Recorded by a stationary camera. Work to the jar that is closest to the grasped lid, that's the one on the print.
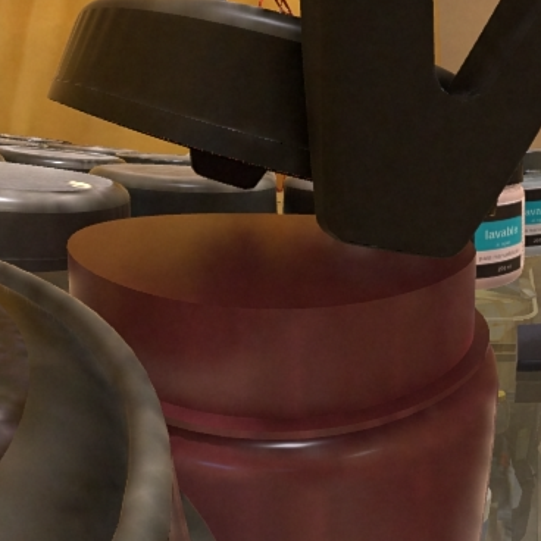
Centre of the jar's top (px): (271, 243)
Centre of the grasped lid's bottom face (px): (267, 169)
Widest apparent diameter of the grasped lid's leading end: 463 px
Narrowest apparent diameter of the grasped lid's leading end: 16 px
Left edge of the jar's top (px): (79, 228)
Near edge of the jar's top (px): (274, 310)
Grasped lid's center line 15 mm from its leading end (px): (290, 78)
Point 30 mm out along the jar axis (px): (273, 52)
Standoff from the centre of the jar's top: 11.6 mm
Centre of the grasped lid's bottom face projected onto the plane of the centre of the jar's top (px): (267, 242)
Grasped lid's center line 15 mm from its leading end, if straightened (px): (268, 74)
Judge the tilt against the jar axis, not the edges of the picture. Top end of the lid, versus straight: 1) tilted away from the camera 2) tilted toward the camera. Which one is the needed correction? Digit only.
2
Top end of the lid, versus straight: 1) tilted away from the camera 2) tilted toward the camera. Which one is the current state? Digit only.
1
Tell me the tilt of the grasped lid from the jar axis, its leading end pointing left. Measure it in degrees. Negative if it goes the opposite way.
13.6
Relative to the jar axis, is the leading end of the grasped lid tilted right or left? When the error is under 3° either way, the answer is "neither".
Left
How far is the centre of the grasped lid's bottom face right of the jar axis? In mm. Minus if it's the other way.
-0.6
